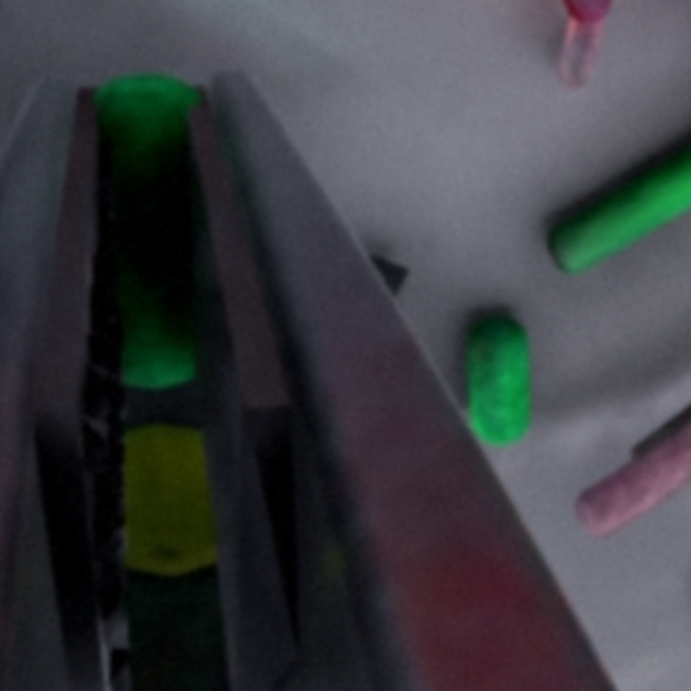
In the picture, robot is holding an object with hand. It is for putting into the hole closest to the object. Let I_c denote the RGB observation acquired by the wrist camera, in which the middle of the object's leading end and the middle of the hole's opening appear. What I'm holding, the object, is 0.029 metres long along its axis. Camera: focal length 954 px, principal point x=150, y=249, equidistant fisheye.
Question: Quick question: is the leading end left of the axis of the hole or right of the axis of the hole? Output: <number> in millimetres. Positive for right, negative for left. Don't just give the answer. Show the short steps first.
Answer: Leading end at x=155, y=371, hole at x=164, y=493
Gap along the axis ≈ 6.7 mm
Pushed straight in, it lands at x=156, y=424
Its miss has a component of 7.0 px left
Scale that way ≈ 10.33 px/mm
Offset = 7.0 / 10.33 = 0.7 mm
So: -0.7
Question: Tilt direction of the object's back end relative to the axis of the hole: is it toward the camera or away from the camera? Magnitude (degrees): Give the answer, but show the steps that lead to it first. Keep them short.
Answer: If it were straight, the object would be seen about 54° from end-on
It's seen about 59° from end-on
Its back end leans 59 - 54 = 5° away from the camera, so its leading end points toward the camera
So: 5° away
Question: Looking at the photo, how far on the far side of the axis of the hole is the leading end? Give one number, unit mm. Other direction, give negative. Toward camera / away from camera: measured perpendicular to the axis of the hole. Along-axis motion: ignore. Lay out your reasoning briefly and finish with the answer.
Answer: Leading end at x=155, y=371, hole at x=164, y=493
Gap along the axis ≈ 6.7 mm
Pushed straight in, it lands at x=156, y=424
Its miss has a component of 68.8 px away from the camera
Scale that way ≈ 6.71 px/mm
Offset = 68.8 / 6.71 = 10.3 mm
So: 10.3
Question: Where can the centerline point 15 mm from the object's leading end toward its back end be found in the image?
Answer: x=149, y=229
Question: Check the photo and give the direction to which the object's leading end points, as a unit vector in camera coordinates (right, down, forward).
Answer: [0.04, 0.91, 0.41]
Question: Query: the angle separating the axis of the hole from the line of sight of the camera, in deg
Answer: 47
